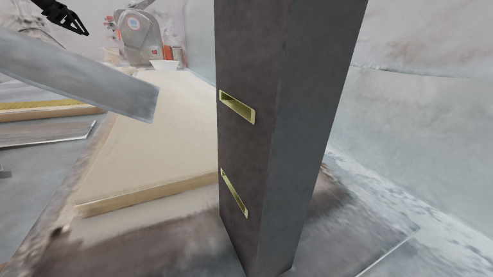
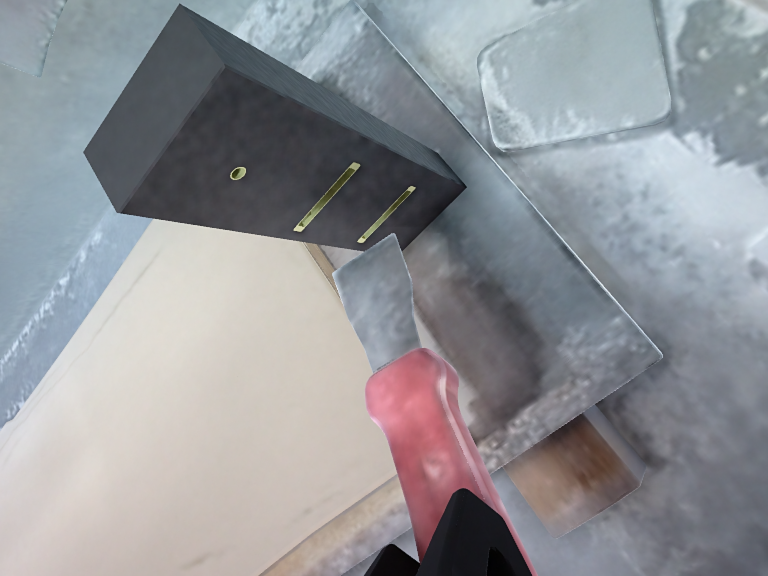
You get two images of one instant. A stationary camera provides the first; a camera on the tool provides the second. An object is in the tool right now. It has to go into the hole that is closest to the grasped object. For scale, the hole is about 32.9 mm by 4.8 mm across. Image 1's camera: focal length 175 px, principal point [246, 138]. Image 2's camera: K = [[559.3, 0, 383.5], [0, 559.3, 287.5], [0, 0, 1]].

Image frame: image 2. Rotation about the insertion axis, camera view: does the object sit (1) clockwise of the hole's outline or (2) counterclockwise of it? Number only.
1

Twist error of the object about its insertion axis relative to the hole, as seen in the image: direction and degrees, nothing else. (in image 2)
clockwise 12.2°

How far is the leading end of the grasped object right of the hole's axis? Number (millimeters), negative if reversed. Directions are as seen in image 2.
-1

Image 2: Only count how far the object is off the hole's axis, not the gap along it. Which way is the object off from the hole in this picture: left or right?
left

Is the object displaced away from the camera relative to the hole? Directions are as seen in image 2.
No

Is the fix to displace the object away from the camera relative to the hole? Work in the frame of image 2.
Yes

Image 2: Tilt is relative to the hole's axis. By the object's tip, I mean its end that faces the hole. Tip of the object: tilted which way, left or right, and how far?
11.4° to the right

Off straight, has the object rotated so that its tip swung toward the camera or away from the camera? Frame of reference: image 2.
Away from the camera

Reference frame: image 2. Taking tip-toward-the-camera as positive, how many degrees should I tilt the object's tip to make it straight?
25.0 degrees

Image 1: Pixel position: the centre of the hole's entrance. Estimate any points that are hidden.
[233, 104]

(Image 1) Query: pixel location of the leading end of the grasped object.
[157, 103]

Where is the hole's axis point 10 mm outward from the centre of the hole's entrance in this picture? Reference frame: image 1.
[211, 105]

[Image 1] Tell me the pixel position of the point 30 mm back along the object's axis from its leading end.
[39, 59]

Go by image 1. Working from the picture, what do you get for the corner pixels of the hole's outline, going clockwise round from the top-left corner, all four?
[221, 91], [251, 109], [250, 121], [221, 100]

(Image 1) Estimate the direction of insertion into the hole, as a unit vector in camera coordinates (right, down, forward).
[0.89, -0.16, 0.42]

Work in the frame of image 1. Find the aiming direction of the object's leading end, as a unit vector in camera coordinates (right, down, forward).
[0.78, 0.28, 0.56]

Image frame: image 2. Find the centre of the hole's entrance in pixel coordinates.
[326, 198]

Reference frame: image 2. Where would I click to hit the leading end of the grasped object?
[362, 253]

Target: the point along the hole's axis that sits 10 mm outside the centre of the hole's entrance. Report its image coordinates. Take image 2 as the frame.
[339, 216]

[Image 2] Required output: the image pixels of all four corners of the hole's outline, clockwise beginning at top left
[349, 167], [355, 170], [304, 227], [297, 225]

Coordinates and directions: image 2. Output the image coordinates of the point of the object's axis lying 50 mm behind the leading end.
[397, 352]

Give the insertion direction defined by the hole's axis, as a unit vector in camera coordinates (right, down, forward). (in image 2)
[-0.56, -0.76, 0.33]

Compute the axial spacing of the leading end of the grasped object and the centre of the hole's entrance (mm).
30 mm

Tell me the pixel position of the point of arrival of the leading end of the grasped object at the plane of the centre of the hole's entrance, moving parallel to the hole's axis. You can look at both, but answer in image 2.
[321, 197]

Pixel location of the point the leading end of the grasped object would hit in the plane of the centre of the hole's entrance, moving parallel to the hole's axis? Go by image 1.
[233, 98]

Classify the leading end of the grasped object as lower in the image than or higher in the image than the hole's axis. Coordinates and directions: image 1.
Higher
